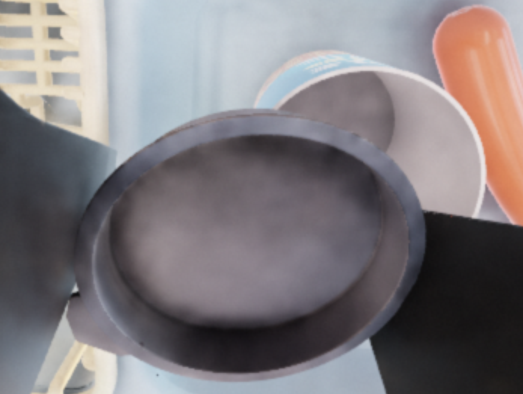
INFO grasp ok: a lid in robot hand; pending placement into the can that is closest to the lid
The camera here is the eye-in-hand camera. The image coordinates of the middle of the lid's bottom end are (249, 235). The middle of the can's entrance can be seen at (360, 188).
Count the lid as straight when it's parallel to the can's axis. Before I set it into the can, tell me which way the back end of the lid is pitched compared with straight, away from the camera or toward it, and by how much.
Away from the camera by 15°
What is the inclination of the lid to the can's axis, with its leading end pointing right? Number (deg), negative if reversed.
-4
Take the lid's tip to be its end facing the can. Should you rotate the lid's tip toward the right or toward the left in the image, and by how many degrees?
Toward the right, 4°
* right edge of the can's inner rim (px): (481, 163)
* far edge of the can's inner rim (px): (379, 288)
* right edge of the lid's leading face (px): (384, 200)
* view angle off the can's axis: 24°
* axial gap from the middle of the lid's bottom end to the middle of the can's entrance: 0.021 m
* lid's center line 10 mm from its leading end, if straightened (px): (246, 259)
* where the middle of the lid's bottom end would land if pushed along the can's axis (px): (253, 198)
